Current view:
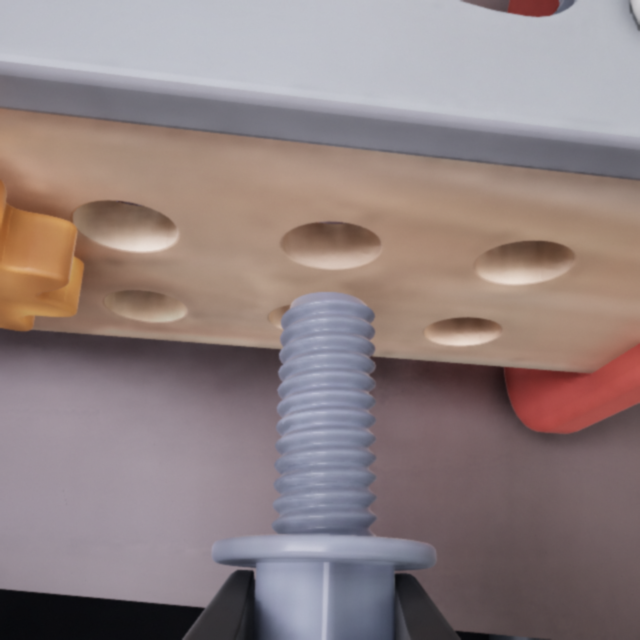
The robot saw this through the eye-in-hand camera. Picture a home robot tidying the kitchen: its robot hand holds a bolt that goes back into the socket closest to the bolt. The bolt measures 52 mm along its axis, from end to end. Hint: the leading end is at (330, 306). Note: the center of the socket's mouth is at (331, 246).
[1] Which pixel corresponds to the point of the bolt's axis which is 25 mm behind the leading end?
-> (328, 453)
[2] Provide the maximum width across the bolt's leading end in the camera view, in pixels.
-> 84
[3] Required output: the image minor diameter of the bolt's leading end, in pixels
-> 34
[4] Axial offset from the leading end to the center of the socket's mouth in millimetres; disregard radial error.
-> 10.7 mm
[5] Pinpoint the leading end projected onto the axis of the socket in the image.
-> (329, 302)
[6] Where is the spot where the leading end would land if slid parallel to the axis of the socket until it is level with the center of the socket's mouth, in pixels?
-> (332, 251)
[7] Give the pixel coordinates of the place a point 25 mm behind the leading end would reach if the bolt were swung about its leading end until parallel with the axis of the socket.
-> (326, 453)
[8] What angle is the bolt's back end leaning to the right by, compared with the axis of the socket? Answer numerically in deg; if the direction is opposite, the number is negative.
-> 1
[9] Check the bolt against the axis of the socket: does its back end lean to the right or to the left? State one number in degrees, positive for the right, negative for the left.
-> 1
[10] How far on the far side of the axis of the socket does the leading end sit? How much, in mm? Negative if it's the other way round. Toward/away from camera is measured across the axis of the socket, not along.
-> 1.7
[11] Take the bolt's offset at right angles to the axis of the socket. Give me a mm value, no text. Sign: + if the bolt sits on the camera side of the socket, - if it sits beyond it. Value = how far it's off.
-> -1.7
